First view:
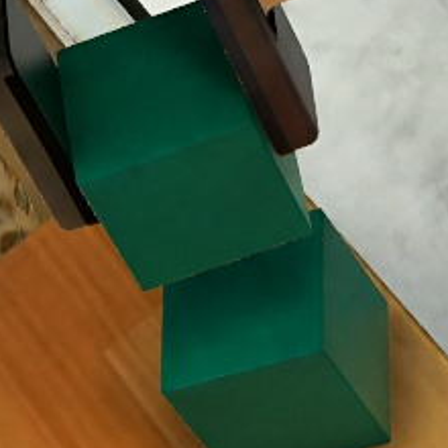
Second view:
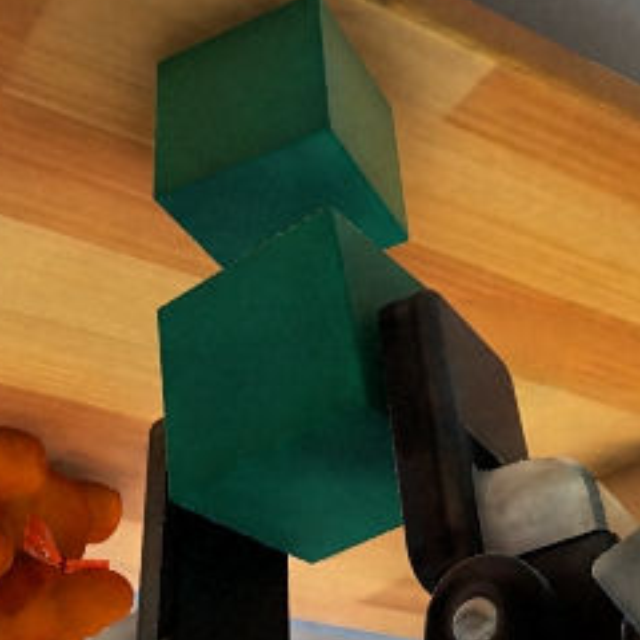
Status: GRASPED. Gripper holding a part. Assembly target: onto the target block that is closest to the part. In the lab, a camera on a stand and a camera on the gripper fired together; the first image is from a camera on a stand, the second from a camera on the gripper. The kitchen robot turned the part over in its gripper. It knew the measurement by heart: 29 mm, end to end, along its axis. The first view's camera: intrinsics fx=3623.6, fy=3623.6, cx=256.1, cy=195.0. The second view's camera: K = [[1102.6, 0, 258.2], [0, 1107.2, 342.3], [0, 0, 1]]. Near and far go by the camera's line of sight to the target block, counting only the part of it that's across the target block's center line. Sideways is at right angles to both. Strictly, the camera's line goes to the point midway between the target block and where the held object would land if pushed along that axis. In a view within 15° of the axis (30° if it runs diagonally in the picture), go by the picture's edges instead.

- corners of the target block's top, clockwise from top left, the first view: (161, 249), (322, 204), (323, 350), (157, 394)
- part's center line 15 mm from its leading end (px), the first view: (182, 140)
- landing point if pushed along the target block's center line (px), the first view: (266, 267)
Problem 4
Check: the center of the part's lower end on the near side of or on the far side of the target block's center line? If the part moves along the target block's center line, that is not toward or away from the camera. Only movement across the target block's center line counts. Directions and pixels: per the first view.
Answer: far side
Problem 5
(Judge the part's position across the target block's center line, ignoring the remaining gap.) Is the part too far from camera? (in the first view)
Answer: Yes
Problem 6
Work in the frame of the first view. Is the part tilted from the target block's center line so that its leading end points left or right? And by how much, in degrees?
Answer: 5° left
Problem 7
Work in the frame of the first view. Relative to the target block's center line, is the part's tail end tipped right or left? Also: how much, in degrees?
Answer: 5° right
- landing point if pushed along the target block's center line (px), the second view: (297, 192)
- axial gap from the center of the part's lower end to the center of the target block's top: 20 mm
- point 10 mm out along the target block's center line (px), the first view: (214, 264)
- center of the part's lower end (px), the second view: (304, 305)
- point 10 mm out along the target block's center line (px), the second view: (288, 275)
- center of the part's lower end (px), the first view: (215, 197)
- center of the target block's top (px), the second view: (285, 221)
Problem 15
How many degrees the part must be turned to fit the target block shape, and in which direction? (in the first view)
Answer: 9° clockwise
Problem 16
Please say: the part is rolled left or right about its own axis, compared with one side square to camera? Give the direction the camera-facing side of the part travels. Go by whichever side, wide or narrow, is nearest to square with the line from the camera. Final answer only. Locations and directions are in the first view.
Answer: left
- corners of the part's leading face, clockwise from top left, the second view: (154, 307), (328, 201), (448, 303), (285, 389)
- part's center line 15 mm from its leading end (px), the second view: (319, 397)
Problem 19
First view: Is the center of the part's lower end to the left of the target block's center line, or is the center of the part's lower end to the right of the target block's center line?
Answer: right
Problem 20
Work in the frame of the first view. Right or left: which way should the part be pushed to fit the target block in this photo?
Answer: It should be pushed to the left.
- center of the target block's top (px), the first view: (240, 298)
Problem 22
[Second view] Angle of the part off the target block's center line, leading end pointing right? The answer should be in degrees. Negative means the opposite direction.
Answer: -5
